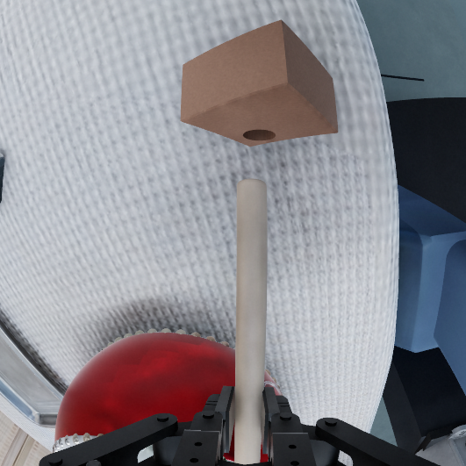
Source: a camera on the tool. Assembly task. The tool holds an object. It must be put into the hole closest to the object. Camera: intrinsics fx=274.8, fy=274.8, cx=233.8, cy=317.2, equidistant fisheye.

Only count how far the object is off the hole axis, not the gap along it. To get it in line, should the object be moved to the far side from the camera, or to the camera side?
To the camera side, 3.7 mm.
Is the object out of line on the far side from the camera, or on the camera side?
On the far side from the camera, 3.7 mm.
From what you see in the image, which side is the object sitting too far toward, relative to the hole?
The left
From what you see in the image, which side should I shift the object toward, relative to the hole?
The right
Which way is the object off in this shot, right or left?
It's off to the left.
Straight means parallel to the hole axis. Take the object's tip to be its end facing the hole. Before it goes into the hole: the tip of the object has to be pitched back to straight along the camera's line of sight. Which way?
Toward the lens
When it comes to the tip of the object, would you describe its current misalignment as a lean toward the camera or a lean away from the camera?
Away
